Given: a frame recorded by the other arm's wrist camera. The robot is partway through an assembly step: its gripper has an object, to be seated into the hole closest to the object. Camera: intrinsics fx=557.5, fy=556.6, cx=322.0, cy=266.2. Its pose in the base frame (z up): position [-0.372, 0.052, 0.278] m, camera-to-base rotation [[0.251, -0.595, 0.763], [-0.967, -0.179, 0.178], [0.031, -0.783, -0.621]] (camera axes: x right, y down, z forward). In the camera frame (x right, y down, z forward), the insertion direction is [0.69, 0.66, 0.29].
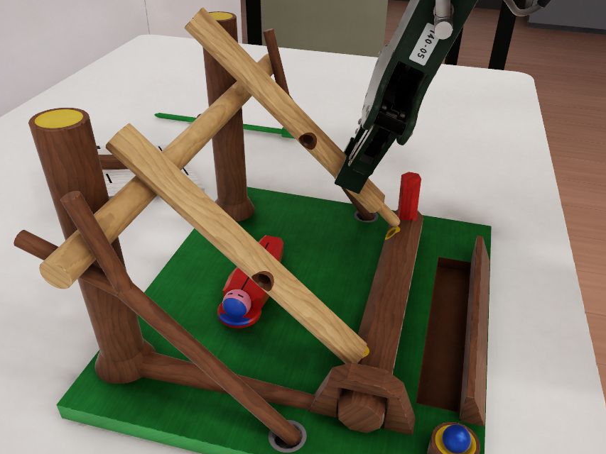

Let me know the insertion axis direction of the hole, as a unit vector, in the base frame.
[0.00, -0.73, -0.68]
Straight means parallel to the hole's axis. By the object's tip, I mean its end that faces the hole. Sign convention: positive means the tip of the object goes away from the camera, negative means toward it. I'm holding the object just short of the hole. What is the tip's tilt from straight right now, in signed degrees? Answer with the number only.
8.3
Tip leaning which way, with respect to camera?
Away from the camera.
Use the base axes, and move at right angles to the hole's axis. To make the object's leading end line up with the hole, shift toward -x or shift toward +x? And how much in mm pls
3.0 mm -x
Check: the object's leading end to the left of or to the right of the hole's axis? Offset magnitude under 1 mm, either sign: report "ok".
right
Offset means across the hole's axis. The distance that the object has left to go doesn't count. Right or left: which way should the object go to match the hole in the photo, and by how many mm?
Left, 7.5 mm
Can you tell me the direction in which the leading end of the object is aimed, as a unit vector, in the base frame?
[0.14, -0.69, -0.71]
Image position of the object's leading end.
[397, 223]
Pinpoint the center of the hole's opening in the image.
[391, 232]
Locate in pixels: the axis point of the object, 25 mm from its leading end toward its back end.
[375, 201]
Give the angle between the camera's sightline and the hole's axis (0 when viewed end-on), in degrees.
70.5
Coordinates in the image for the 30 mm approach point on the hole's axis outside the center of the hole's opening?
[363, 204]
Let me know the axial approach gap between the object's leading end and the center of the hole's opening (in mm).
2.0
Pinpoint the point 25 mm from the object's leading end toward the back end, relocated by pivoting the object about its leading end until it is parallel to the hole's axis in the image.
[374, 199]
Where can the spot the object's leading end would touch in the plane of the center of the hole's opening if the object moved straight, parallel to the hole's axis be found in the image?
[398, 225]
